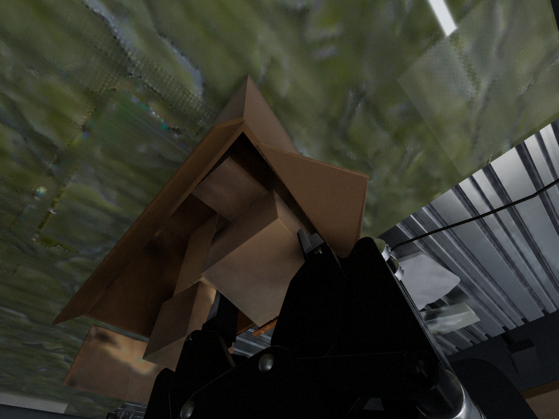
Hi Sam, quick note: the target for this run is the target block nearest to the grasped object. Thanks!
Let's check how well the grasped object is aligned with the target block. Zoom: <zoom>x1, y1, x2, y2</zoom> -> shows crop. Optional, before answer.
<zoom>130, 140, 350, 360</zoom>
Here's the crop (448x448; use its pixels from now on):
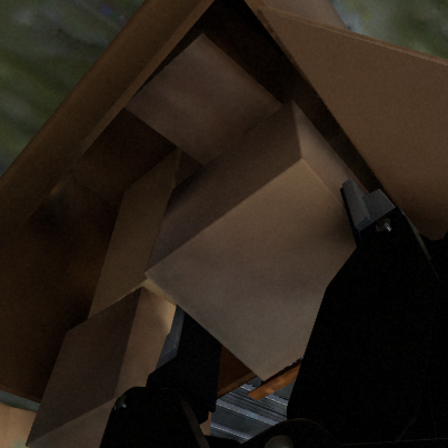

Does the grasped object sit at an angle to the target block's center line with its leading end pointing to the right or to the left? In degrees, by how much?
Right, 1°

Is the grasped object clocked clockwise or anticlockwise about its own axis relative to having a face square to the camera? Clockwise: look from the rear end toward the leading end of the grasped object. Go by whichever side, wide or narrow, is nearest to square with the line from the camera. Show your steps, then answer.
Across its leading end, its midline runs from (219, 237) to (336, 152)
Square to the camera, that would run from (201, 200) to (350, 191)
So it's rolled about 36° anticlockwise
Answer: Anticlockwise

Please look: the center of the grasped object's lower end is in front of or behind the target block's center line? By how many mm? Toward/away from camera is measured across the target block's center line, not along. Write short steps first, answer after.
Leading end at (276, 196), target block at (203, 106)
Gap along the axis ≈ 64.2 mm
Pushed straight on, it lands at (272, 109)
Its miss has a component of 0.1 px away from the viewer
Scale that way ≈ 1.69 px/mm
Offset = 0.1 / 1.69 = 0.1 mm
Answer: Behind, 0.1 mm

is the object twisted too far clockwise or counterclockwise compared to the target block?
clockwise

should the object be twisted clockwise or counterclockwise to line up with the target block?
counterclockwise

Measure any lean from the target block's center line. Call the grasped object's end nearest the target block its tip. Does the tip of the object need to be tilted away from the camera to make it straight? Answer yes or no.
no

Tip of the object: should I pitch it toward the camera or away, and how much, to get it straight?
Toward, 14°

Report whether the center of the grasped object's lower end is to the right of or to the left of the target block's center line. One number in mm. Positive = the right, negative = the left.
33.8
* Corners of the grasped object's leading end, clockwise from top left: (171, 189), (292, 98), (377, 202), (263, 281)
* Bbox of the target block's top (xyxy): [121, 31, 284, 168]
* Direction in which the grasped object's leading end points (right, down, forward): [-0.08, -0.38, 0.92]
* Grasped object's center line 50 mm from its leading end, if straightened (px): (281, 299)
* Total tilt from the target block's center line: 14°
